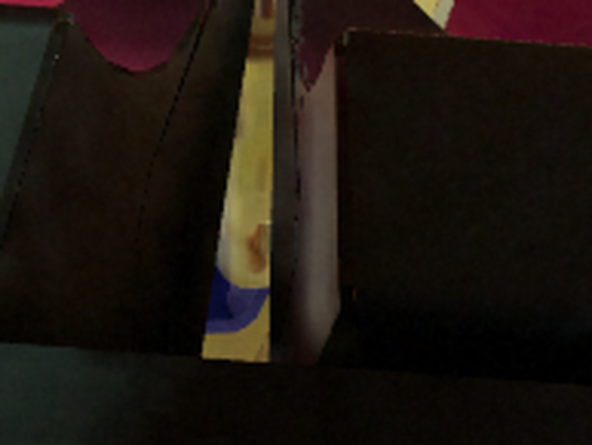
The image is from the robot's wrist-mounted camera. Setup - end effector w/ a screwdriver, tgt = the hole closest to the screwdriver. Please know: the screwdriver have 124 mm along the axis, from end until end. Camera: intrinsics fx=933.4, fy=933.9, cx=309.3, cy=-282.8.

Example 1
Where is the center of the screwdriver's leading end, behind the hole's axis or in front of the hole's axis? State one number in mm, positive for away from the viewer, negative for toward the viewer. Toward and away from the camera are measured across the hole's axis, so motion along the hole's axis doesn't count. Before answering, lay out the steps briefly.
Leading end at [253, 250], hole at [207, 258]
Gap along the axis ≈ 1.7 mm
Pushed straight in, it lands at [252, 254]
Its miss has a component of 12.8 px away from the viewer
Scale that way ≈ 5.0 px/mm
Offset = 12.8 / 5.0 = 2.6 mm
Answer: 2.6
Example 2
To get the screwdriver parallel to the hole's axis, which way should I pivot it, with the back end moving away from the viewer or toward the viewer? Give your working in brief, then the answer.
If it were straight, the screwdriver would be seen about 28° from end-on
It's seen about 32° from end-on
Its back end leans 32 - 28 = 4° away from the viewer, so its leading end points toward the viewer
Answer: toward
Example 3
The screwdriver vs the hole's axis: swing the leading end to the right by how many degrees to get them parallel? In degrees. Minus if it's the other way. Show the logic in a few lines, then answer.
Leading end at [253, 250]
50 mm back along its center line: [261, 81]
If it were straight, that would be at [286, 99]
The difference has a component of 27.9 px to the left
At about 5.62 px/mm, that's 27.9 / 5.62 = 5.0 mm
Its back end leans asin(5.0 / 50) = 6° that way, so its leading end points to the right
Answer: -6
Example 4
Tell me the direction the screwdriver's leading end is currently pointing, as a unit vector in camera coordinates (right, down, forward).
[-0.06, 0.88, 0.48]
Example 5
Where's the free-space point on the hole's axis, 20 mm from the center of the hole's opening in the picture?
[216, 203]
